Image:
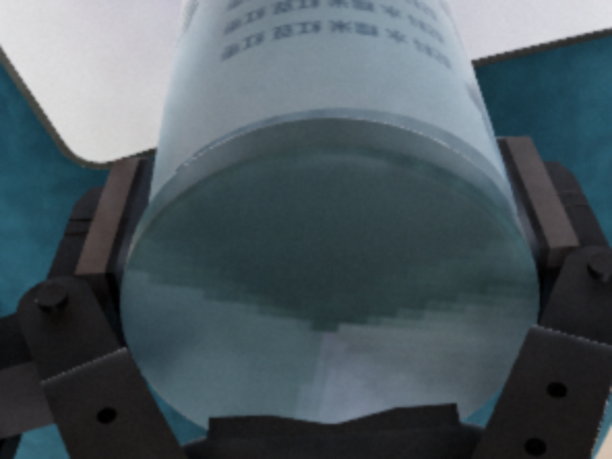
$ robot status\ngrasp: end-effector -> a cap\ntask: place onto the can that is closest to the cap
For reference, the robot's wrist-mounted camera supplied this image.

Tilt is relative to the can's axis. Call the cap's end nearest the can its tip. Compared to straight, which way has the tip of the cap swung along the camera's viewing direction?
Away from the camera
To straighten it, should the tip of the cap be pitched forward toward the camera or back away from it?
The tip should be pitched forward toward the camera.
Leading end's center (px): [328, 292]
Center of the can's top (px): [333, 257]
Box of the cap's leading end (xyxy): [129, 114, 527, 419]
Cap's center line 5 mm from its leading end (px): [329, 312]
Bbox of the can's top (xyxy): [145, 109, 520, 361]
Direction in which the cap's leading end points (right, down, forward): [-0.06, -0.61, 0.79]
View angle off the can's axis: 49 degrees
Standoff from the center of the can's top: 8.0 mm
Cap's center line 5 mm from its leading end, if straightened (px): [330, 316]
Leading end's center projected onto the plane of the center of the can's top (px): [326, 255]
